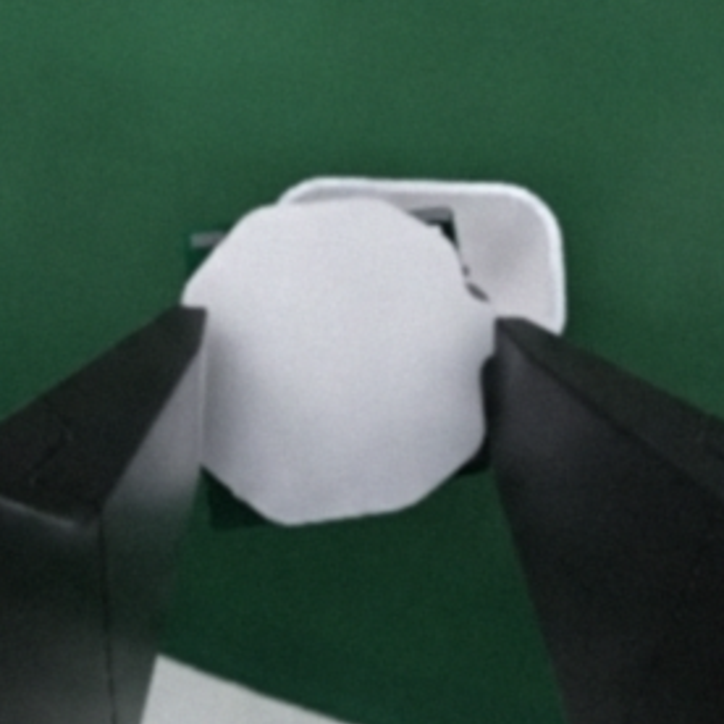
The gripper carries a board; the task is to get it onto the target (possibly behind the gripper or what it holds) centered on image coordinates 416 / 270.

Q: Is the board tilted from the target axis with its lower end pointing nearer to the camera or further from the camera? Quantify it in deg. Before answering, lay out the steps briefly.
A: Lower end at x=336, y=363
10 mm back along its center line: x=347, y=354
If it were straight, that would be at x=340, y=344
The difference has a component of 6.7 px nearer to the camera
At about 8.37 px/mm, that's 6.7 / 8.37 = 0.8 mm
Its top leans asin(0.8 / 10) = 5° that way, so its lower end points further from the camera
Answer: 5 deg further

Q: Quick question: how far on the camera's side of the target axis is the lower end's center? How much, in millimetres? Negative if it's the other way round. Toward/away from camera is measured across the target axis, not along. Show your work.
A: Lower end at x=336, y=363, target at x=416, y=270
Gap along the axis ≈ 7.4 mm
Pushed straight on, it lands at x=334, y=374
Its miss has a component of 124.6 px nearer to the camera
Scale that way ≈ 7.04 px/mm
Offset = 124.6 / 7.04 = 17.7 mm
Answer: 17.7

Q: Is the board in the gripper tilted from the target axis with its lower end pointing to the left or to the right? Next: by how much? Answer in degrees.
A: 7 deg left

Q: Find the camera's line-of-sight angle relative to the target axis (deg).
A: 20

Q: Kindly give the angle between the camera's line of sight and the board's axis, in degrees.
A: 10
